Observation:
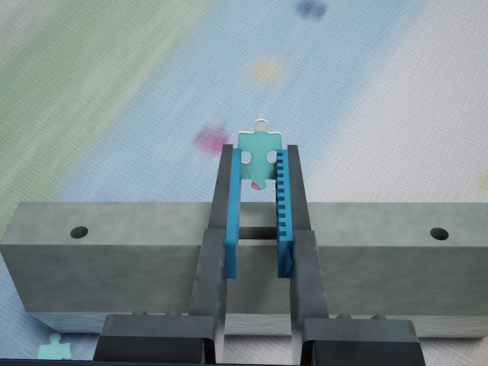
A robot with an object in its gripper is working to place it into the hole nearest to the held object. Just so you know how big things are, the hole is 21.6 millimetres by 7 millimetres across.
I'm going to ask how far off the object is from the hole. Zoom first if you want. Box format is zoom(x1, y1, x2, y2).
zoom(180, 100, 360, 280)
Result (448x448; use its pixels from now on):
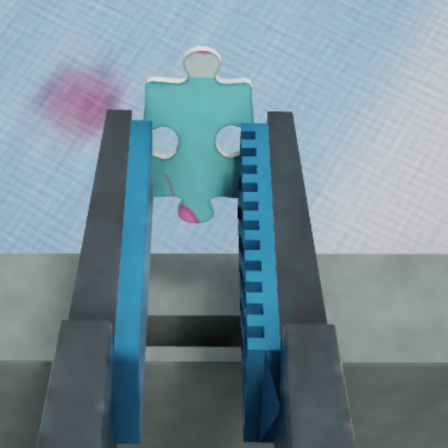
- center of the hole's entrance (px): (191, 330)
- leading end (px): (195, 221)
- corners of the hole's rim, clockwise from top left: (123, 315), (260, 315), (261, 347), (121, 346)
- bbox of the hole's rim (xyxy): [121, 315, 261, 347]
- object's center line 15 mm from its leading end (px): (197, 136)
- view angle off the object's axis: 55°
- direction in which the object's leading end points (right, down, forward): [0.00, 0.83, 0.56]
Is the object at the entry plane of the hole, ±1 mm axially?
no
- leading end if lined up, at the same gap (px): (190, 242)
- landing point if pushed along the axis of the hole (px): (196, 309)
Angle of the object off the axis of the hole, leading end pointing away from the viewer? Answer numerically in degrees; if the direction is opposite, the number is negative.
-5
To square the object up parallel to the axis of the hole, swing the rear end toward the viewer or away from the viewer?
toward
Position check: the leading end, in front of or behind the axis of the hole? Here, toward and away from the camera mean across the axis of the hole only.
behind
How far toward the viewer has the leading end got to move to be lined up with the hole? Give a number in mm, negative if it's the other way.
4.9
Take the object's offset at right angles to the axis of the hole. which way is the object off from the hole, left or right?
right
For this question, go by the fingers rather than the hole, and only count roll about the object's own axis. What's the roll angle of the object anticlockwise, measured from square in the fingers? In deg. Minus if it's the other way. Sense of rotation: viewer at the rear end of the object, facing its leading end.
0
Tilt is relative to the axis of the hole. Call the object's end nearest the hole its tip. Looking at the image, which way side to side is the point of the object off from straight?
Left
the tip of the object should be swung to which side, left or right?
right
